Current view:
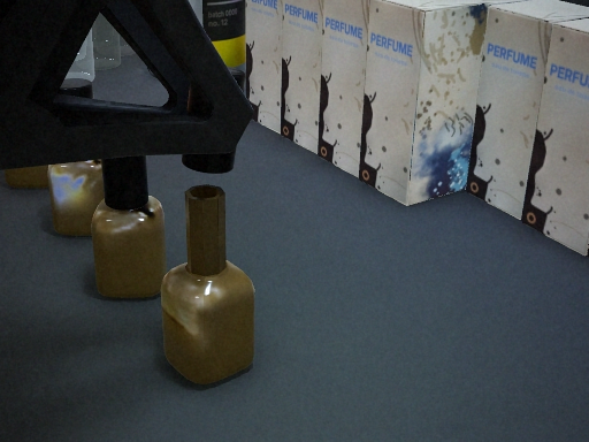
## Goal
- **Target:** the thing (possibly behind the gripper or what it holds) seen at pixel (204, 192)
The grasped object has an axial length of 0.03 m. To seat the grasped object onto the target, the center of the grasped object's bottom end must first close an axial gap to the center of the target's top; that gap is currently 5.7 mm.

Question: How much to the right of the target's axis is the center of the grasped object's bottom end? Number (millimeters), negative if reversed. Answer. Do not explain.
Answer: 1.0

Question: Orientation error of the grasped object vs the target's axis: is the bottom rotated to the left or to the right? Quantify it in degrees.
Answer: 8° left

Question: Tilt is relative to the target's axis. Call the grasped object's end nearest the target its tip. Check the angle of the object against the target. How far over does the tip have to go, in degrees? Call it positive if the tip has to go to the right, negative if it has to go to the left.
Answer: +8°

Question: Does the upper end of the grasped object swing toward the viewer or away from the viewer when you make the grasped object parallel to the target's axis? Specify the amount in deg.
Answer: 5° toward

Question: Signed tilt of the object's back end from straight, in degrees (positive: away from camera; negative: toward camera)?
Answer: +5°

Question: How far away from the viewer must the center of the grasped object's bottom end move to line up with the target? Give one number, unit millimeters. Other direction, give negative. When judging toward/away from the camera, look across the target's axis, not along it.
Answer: -6.4
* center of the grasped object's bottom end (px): (207, 166)
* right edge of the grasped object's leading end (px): (233, 169)
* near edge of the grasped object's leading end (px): (208, 174)
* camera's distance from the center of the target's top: 24.4 cm
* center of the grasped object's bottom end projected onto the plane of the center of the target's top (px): (207, 183)
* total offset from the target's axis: 6.5 mm
